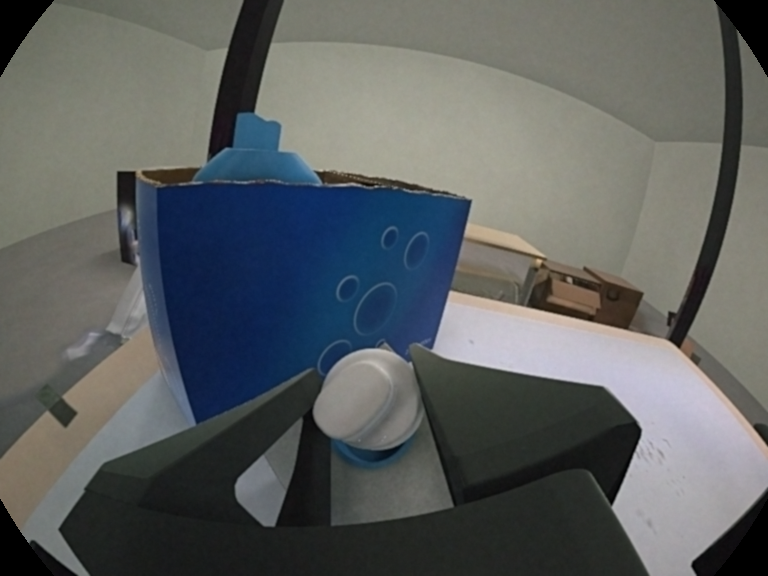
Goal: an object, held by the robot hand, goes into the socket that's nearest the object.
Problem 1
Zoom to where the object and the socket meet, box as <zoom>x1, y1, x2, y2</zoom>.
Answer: <zoom>270, 320, 510, 560</zoom>
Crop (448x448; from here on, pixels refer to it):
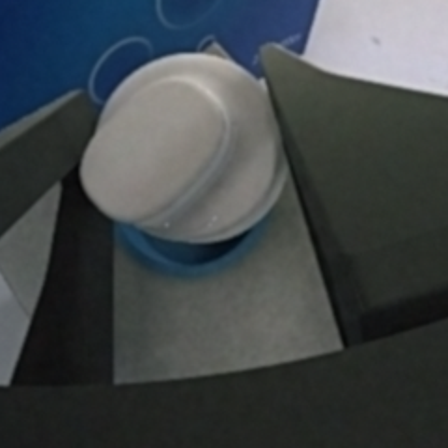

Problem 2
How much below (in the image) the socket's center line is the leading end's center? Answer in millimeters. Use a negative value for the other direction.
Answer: -3.4

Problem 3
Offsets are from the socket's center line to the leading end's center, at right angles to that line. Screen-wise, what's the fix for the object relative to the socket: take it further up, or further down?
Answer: Take it further down on the screen.

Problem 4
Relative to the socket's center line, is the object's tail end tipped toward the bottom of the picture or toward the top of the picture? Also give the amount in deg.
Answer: Down, 2°
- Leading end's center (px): (200, 156)
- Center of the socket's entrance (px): (185, 191)
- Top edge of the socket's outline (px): (186, 119)
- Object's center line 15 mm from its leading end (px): (181, 141)
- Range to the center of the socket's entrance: 13.6 cm
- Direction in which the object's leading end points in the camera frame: [0.19, 0.52, 0.83]
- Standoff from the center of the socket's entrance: 24.8 mm
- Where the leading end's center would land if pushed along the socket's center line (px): (223, 176)
